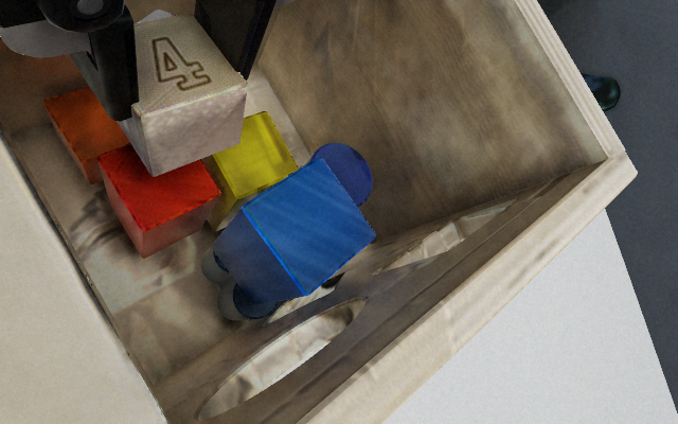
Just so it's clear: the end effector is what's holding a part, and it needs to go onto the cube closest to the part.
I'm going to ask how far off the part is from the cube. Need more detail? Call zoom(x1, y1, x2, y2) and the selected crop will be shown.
zoom(30, 0, 350, 320)
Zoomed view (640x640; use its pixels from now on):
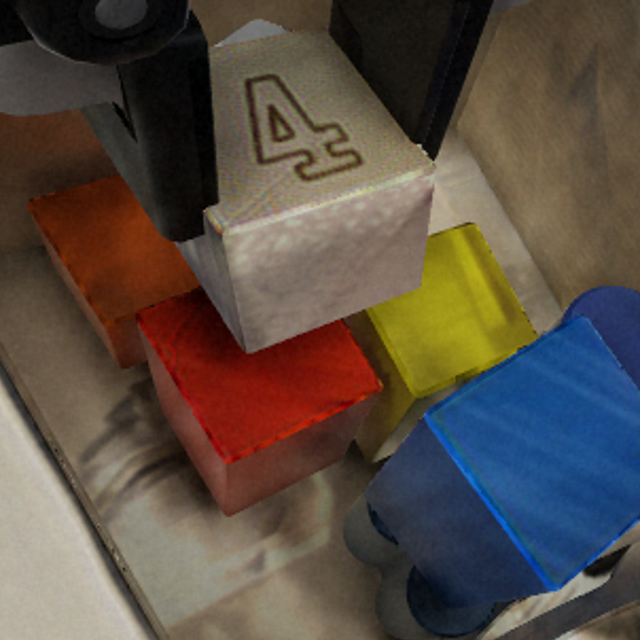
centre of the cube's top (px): (266, 351)
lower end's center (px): (293, 252)
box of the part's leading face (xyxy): [154, 162, 422, 358]
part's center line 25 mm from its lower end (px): (281, 131)
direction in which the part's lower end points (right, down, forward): [-0.29, 0.45, 0.84]
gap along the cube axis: 12 mm
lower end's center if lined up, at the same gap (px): (268, 324)
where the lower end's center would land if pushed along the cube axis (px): (288, 283)

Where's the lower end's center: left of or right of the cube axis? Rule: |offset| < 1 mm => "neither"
right

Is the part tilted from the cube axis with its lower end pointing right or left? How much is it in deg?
right, 7.8°

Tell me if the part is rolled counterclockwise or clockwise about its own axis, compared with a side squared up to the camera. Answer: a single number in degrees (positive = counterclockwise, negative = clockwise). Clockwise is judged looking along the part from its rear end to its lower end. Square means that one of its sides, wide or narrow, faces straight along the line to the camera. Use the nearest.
23.3

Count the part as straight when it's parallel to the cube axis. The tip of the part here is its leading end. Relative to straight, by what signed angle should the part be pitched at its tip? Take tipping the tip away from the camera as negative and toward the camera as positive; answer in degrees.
-11.4°

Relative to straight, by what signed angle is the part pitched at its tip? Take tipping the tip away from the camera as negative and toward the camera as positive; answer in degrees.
+11.4°

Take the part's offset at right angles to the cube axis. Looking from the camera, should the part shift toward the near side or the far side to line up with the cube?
Near side

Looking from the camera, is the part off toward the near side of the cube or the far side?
Far side

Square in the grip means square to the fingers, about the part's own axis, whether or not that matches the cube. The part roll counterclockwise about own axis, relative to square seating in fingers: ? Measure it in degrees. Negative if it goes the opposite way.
-1.1
